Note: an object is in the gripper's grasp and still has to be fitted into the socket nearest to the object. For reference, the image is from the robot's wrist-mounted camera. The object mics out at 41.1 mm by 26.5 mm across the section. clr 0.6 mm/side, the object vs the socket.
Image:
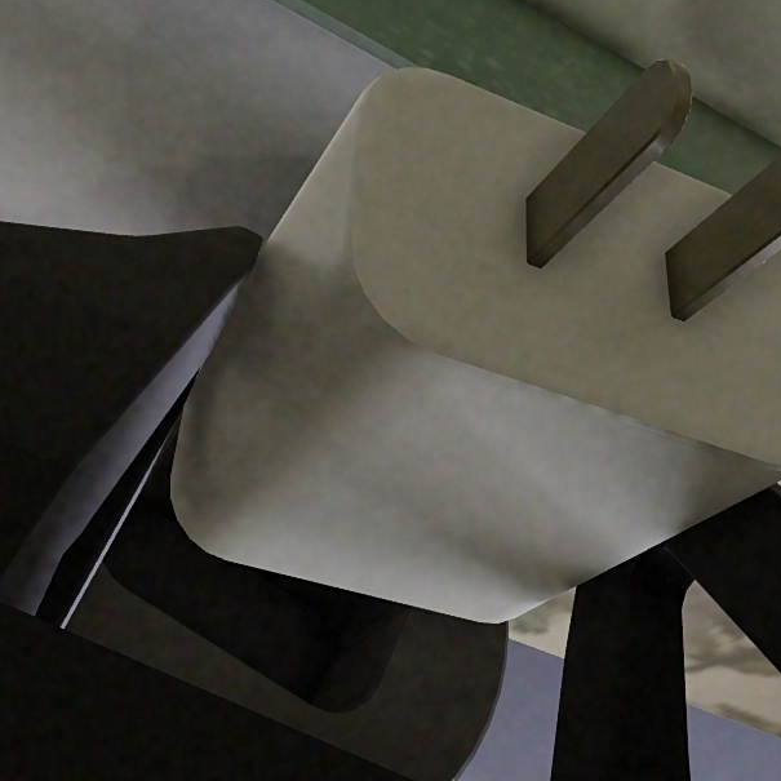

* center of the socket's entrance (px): (266, 561)
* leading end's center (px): (364, 476)
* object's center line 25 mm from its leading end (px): (486, 367)
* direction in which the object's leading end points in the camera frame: [-0.42, 0.46, 0.79]
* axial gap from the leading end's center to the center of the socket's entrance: 37 mm
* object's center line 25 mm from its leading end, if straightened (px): (482, 356)
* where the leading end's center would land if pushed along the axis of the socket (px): (249, 593)
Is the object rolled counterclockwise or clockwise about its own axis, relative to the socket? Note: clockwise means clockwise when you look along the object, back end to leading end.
counterclockwise
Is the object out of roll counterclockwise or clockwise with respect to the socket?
counterclockwise
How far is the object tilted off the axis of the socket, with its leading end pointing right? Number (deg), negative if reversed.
-1
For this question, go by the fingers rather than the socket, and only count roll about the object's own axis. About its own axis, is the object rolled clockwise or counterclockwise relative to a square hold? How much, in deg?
13 deg counterclockwise
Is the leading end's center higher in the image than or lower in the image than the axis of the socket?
lower
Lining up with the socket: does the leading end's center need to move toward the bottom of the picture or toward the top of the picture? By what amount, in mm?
5 mm up
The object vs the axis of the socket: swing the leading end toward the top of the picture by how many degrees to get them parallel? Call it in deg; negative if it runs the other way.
-2
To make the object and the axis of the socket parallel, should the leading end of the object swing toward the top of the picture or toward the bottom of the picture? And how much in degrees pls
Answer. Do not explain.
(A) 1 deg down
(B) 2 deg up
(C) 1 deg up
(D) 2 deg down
D
